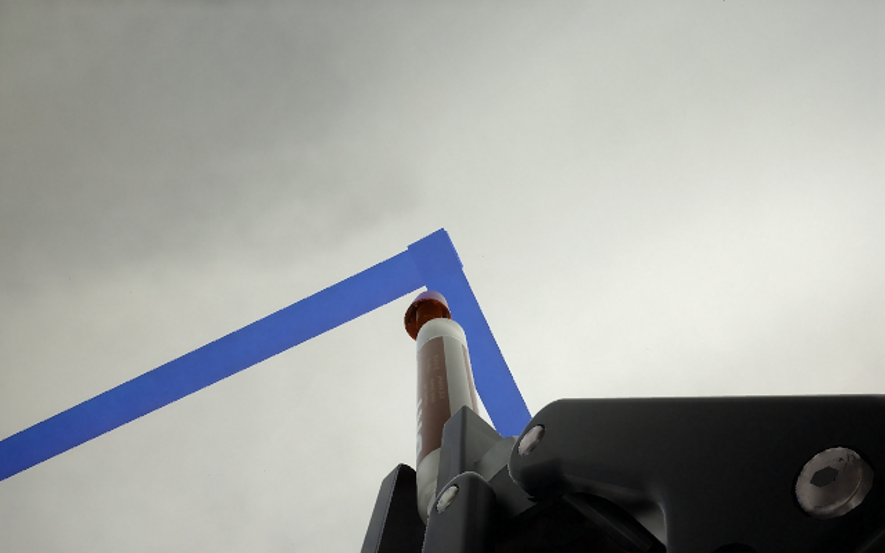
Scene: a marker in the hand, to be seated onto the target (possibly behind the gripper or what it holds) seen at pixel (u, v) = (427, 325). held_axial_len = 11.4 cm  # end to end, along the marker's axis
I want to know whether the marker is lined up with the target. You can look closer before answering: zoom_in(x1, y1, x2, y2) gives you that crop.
zoom_in(350, 270, 490, 410)
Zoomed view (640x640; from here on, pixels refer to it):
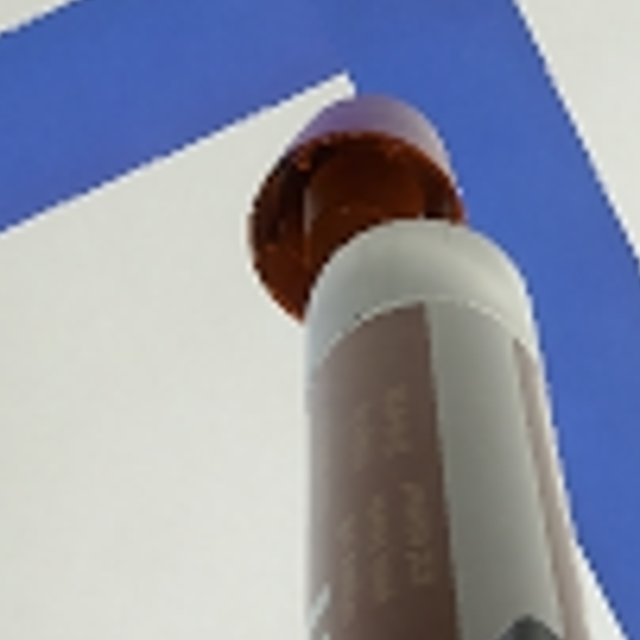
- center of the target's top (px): (354, 253)
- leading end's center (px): (418, 320)
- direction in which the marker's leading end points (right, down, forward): [-0.04, -0.29, 0.96]
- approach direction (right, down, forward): [0.03, -0.21, 0.98]
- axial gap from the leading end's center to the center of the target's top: 17.2 mm
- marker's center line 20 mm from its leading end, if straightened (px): (410, 408)
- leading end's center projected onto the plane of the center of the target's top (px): (424, 257)
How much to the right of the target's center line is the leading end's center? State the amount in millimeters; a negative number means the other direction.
5.9
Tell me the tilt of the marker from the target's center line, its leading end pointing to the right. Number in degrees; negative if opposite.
-4
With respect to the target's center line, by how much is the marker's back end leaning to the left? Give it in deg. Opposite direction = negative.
-4
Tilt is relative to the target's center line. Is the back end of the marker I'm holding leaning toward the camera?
No.
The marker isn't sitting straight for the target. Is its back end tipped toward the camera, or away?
Away
